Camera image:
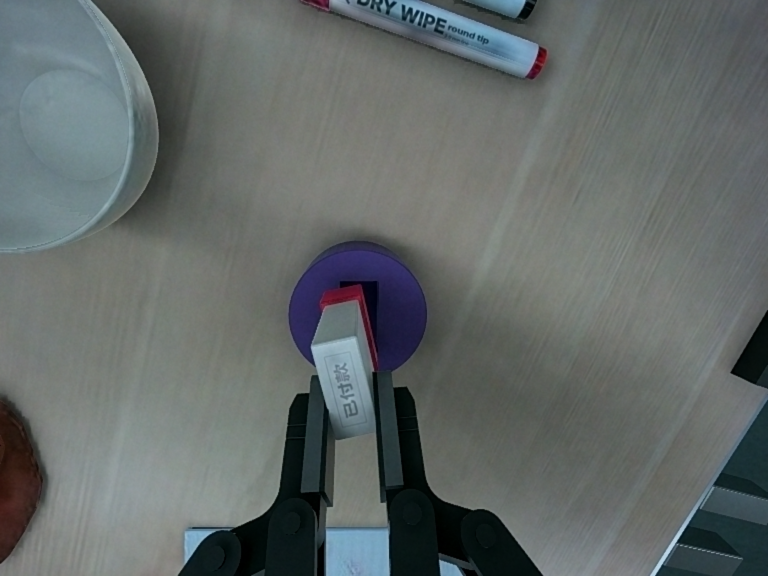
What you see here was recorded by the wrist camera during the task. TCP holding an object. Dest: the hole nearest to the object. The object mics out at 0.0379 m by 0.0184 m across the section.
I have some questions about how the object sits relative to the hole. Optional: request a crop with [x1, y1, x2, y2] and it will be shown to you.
[250, 210, 450, 410]
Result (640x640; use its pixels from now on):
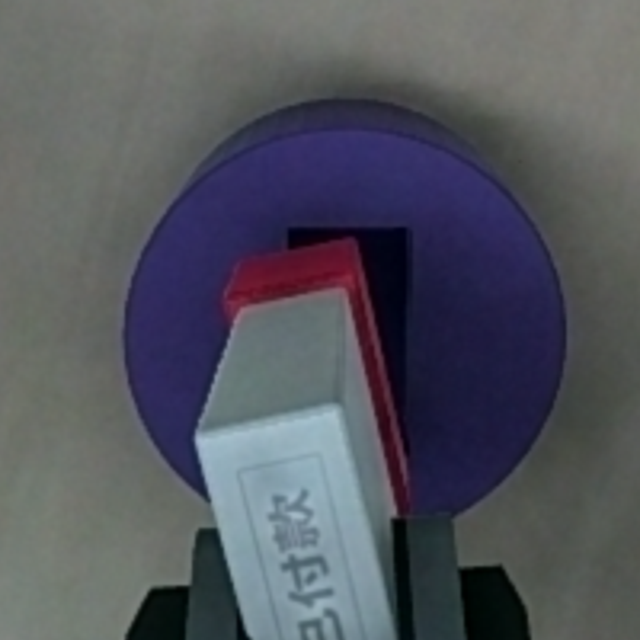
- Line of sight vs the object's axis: 19°
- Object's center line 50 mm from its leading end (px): [312, 506]
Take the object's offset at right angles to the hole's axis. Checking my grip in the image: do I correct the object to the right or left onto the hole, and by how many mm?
Right, 3.9 mm
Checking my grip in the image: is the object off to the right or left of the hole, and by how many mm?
Left, 3.9 mm
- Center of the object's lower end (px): [323, 364]
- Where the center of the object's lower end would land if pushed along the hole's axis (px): [324, 336]
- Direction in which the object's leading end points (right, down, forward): [-0.06, -0.22, 0.97]
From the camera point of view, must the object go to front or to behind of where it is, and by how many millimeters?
To behind, 1.8 mm
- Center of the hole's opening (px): [348, 346]
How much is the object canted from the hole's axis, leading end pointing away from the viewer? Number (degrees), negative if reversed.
1
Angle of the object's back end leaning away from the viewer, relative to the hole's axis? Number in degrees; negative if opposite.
-1
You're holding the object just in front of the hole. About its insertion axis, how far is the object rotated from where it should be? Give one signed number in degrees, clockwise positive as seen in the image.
-12°
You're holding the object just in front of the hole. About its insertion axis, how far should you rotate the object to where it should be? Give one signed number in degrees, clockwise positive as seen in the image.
+12°
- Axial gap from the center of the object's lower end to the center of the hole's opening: 13.9 mm
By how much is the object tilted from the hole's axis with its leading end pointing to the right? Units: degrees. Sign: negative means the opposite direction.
1
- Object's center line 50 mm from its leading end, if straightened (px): [317, 516]
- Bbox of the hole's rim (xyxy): [282, 227, 412, 460]
